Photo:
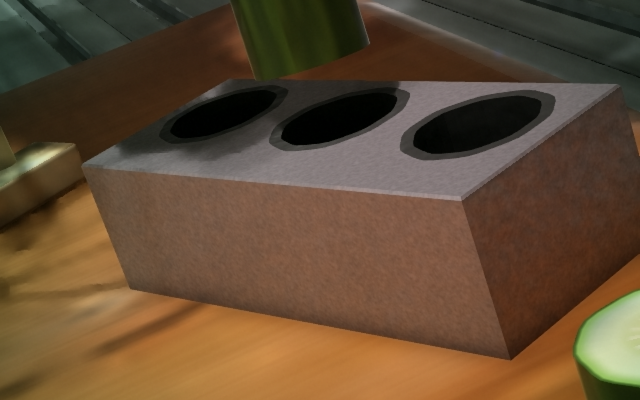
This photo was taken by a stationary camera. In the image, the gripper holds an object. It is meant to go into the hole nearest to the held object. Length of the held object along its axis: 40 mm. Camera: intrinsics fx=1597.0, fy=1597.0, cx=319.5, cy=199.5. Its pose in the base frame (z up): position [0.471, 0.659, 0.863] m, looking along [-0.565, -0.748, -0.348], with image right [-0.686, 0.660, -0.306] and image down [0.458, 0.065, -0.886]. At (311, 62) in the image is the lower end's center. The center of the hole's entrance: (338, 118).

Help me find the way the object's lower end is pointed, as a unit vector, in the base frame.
[0.12, 0.12, -0.98]

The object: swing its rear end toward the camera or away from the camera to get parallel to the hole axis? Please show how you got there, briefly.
If it were straight, the object would be seen about 74° from end-on
It's seen about 84° from end-on
Its rear end leans 84 - 74 = 10° away from the camera, so its lower end points toward the camera
Answer: Toward

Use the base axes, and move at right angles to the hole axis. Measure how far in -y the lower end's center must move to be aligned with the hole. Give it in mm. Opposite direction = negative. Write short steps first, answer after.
Move right ≈ 1.7 mm, along [-0.78, 0.62, 0.00]
Move away from the camera ≈ -2.8 mm, along [-0.62, -0.78, 0.00]
y: 1.7 × 0.62 + -2.8 × -0.78 = 3.2 mm
Answer: -3.2

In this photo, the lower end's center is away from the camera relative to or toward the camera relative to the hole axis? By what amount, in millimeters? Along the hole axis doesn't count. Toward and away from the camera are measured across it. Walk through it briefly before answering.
Lower end at (311, 62), hole at (338, 118)
Gap along the axis ≈ 13.8 mm
Pushed straight in, it lands at (330, 117)
Its miss has a component of 3.7 px away from the camera
Scale that way ≈ 1.33 px/mm
Offset = 3.7 / 1.33 = 2.8 mm
Answer: Away, 2.8 mm
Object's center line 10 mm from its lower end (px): (298, 19)
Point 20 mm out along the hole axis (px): (311, 37)
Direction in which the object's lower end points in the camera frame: [0.30, 0.94, 0.18]
